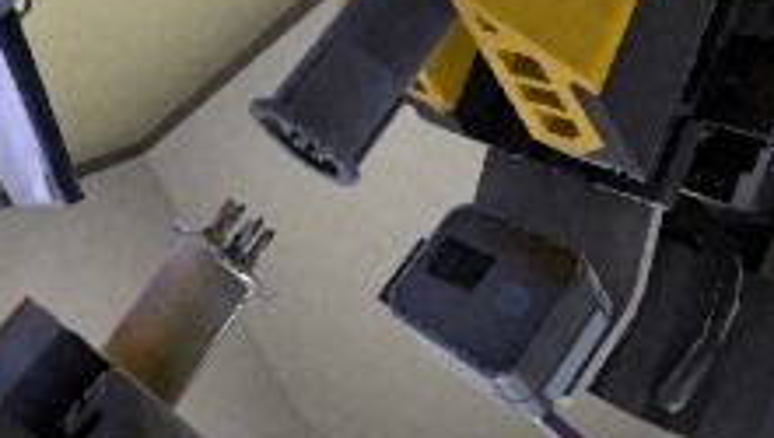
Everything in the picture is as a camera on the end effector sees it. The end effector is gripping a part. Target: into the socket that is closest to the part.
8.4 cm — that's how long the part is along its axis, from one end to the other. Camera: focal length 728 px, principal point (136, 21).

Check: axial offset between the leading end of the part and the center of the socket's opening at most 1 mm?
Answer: No
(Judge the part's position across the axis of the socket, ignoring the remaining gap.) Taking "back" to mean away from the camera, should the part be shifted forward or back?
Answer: forward
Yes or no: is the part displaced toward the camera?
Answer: No
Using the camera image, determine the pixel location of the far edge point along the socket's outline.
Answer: (294, 153)
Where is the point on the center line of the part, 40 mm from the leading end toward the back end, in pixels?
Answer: (152, 356)
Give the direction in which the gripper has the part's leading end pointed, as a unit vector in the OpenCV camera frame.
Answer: [0.62, -0.74, 0.27]
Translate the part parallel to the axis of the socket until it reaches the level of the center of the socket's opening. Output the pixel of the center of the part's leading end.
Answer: (296, 157)
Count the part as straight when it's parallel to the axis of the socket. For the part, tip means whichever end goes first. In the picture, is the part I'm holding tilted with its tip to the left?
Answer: Yes
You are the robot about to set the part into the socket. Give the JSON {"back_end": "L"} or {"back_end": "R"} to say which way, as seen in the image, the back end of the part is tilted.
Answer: {"back_end": "R"}
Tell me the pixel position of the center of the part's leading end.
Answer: (252, 215)
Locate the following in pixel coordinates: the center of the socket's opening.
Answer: (299, 146)
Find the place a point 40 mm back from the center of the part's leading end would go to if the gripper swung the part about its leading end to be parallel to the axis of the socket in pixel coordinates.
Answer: (148, 352)
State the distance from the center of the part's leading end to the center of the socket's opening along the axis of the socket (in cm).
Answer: 1.82 cm
